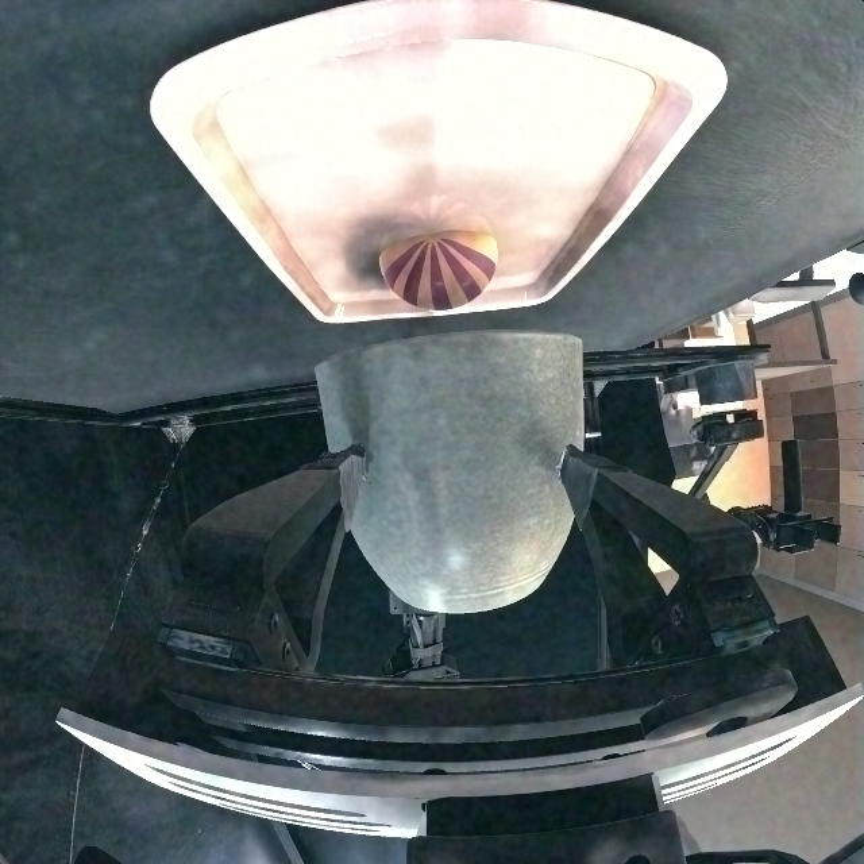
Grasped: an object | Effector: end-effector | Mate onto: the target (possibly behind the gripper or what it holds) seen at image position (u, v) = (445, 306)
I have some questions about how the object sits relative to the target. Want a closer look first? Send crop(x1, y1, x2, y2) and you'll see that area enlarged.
crop(280, 130, 710, 560)
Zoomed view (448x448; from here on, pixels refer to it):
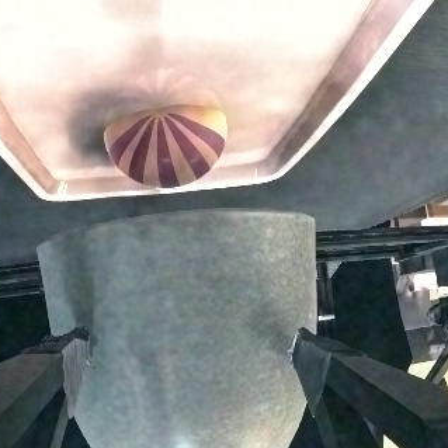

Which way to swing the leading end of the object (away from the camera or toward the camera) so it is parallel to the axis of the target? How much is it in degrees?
away, 5°
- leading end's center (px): [177, 232]
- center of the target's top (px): [172, 184]
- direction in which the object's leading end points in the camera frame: [-0.09, -0.99, -0.06]
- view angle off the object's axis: 83°
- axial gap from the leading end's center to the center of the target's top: 21.2 mm
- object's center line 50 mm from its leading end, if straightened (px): [189, 342]
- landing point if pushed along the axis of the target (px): [171, 188]
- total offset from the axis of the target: 5.9 mm
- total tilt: 5°
